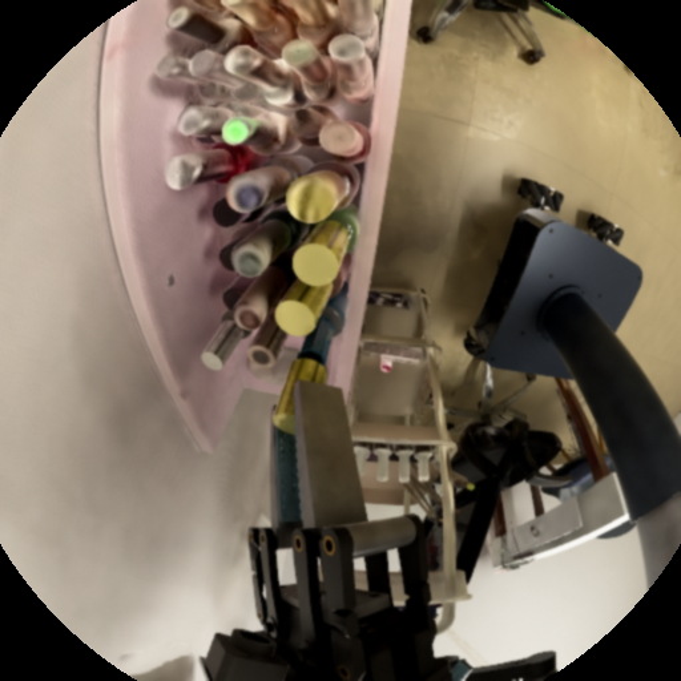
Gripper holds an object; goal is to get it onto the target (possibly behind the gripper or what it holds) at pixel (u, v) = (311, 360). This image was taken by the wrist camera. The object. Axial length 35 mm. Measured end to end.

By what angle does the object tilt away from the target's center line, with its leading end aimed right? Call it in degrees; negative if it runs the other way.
-0.9
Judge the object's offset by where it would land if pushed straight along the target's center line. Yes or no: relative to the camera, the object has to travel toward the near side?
Yes
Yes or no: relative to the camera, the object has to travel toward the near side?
Yes
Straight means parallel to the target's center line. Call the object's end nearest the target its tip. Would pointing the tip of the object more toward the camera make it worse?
Yes
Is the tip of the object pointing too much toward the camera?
Yes
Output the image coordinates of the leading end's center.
(308, 371)
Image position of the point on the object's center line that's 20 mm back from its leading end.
(299, 400)
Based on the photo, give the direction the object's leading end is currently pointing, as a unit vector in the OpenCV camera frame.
[0.13, -0.66, 0.73]
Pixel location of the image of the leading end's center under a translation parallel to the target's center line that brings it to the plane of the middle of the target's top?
(309, 366)
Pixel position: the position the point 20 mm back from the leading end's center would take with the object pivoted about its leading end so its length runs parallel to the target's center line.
(299, 399)
